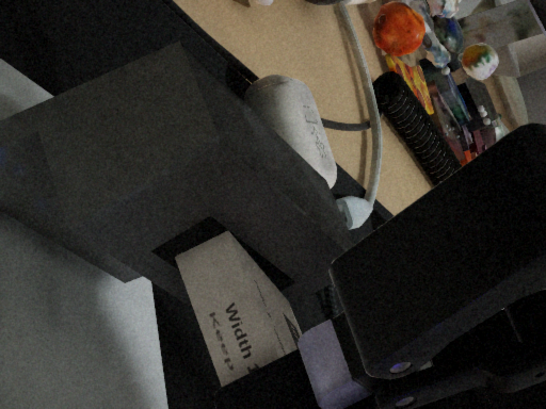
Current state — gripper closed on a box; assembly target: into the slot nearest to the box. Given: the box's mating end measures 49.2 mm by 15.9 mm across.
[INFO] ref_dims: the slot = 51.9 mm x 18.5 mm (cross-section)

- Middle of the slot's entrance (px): (227, 267)
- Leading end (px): (234, 279)
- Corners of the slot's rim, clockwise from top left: (150, 251), (210, 215), (296, 282), (242, 313)
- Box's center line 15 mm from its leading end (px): (251, 325)
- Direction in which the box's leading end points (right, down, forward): [-0.33, -0.78, 0.53]
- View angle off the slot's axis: 59°
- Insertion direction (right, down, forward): [-0.32, -0.78, 0.54]

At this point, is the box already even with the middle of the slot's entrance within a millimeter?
No
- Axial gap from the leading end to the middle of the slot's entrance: 0.27 cm
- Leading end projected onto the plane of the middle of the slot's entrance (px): (231, 271)

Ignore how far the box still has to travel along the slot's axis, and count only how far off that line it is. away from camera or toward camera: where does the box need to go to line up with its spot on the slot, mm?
toward camera, 2.8 mm

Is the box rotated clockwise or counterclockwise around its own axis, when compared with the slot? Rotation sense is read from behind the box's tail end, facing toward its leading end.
Clockwise

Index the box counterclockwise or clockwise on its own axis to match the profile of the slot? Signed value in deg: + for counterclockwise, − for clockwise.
7

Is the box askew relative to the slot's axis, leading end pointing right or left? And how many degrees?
0°

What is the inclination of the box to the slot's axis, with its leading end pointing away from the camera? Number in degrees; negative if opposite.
0
